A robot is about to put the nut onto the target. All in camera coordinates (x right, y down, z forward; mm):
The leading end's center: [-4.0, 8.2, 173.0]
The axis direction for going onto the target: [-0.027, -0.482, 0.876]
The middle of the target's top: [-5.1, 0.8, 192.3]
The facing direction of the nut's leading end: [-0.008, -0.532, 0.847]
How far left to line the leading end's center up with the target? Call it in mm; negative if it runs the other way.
0.6

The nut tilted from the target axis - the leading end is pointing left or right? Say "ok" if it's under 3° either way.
ok

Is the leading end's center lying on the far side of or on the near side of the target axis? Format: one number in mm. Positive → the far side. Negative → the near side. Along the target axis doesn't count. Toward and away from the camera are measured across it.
-2.8

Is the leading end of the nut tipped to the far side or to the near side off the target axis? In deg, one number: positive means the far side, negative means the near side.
-3
